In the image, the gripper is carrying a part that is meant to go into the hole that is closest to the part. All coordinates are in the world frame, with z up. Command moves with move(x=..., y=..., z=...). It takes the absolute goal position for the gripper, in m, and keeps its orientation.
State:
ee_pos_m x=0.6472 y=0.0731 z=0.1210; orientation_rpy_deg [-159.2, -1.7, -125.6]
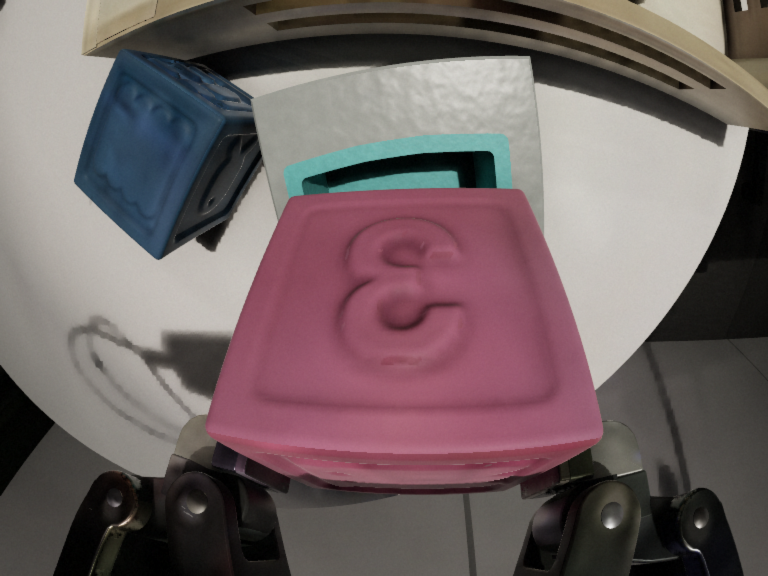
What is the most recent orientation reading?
[-159.2, -1.7, -125.6]
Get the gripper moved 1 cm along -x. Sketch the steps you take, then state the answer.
Now at x=0.6472 y=0.0731 z=0.1210
Move by x=-0.0100 y=0.0000 z=0.0000
x: 0.6472 - 0.0100 = 0.6372
y: 0.0731 + 0.0000 = 0.0731
z: 0.1210 + 0.0000 = 0.1210
Answer: move(x=0.6372, y=0.0731, z=0.1210)
